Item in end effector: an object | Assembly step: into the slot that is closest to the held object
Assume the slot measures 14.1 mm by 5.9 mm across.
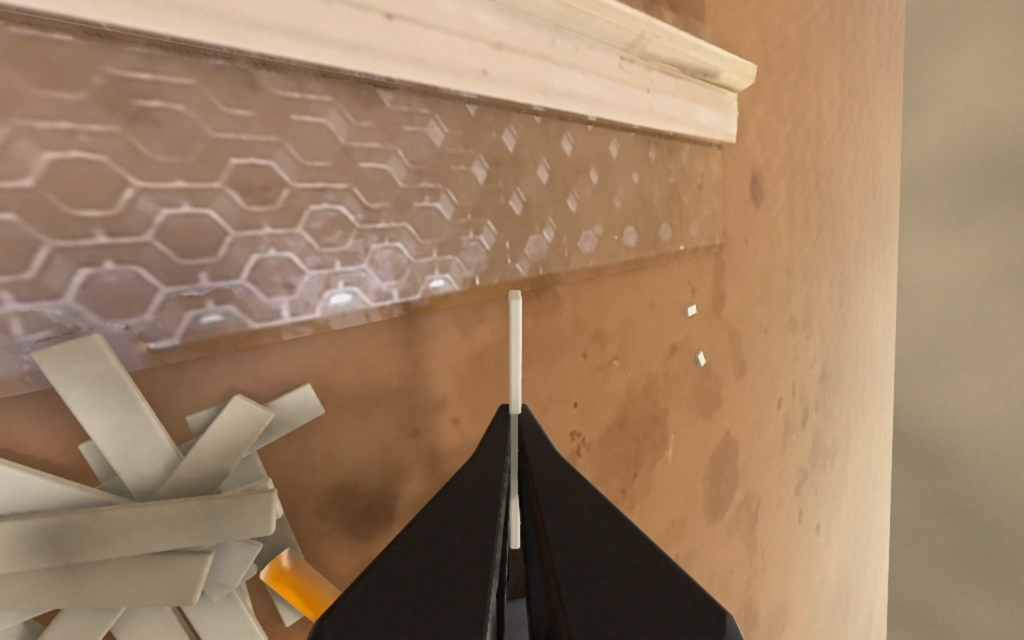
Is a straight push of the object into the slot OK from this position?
No. Swing the object's back end 13° left and 9° to the far side, pivoting on its leading end. Shift the object 7.6 mm left and 7.2 mm to the near side. Then guide it straight in.
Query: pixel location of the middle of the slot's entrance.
x=499, y=564
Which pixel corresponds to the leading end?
x=514, y=534
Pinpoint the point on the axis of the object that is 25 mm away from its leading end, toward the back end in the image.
x=514, y=476
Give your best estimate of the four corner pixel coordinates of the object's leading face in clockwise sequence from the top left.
x=509, y=520, x=518, y=520, x=520, y=549, x=509, y=550
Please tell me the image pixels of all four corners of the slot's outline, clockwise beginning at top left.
x=492, y=547, x=508, y=544, x=508, y=583, x=490, y=587
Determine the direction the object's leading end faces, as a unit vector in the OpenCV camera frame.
[0.00, 0.95, 0.31]
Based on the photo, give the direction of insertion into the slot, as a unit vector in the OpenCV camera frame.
[0.25, 0.94, 0.22]
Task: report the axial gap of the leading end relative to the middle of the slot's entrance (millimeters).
1.5
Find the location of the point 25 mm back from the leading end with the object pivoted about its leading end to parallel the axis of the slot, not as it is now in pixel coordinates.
x=495, y=474
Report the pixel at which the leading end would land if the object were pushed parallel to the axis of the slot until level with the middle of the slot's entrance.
x=515, y=537
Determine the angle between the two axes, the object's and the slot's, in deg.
15
